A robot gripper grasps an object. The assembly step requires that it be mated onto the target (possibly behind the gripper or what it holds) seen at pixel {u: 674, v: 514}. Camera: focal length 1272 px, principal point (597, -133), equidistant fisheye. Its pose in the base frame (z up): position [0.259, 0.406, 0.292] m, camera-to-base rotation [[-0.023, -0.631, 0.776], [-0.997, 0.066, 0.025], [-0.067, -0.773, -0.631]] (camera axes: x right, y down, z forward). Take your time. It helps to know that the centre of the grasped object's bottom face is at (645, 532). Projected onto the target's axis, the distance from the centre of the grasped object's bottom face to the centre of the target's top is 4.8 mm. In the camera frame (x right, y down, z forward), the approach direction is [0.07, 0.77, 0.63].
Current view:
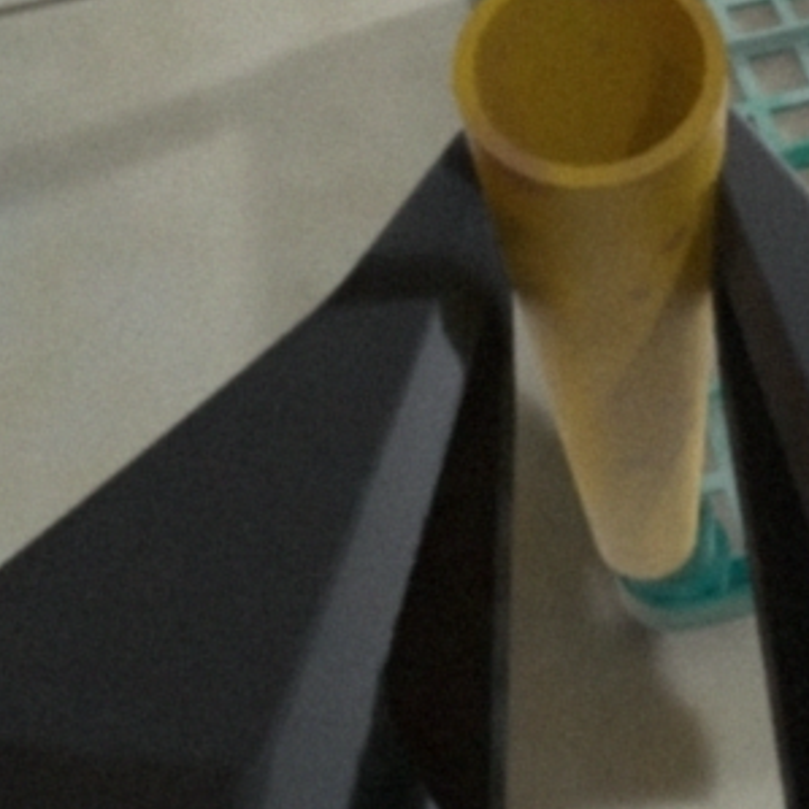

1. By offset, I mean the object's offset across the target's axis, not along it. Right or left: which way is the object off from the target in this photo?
It's off to the left.

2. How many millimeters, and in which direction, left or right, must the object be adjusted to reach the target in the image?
5.8 mm, right

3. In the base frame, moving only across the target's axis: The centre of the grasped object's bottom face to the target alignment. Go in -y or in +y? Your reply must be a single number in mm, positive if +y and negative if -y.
-5.7

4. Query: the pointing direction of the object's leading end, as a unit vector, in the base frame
[0.18, 0.01, -0.98]

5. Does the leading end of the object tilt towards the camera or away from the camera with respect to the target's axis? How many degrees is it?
10.3° away

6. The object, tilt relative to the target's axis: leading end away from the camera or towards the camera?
Away

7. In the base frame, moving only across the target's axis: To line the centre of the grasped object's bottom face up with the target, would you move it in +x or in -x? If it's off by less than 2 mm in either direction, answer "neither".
+x

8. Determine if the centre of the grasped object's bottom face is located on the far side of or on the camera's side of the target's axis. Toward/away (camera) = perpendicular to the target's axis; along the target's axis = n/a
Camera's side

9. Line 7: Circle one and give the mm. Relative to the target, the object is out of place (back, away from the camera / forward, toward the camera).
Forward, toward the camera, 5.3 mm

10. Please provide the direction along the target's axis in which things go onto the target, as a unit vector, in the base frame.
[0.00, 0.00, -1.00]

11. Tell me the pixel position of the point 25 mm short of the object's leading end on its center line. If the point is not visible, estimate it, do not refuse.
(642, 507)

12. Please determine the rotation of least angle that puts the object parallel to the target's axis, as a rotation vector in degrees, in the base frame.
[0, 10, 0]

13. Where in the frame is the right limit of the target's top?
(713, 511)

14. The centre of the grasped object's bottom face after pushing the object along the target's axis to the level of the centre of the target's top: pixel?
(646, 540)

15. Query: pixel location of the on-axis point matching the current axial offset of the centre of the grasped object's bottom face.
(673, 505)

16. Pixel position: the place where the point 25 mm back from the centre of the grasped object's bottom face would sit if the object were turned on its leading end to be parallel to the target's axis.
(640, 484)
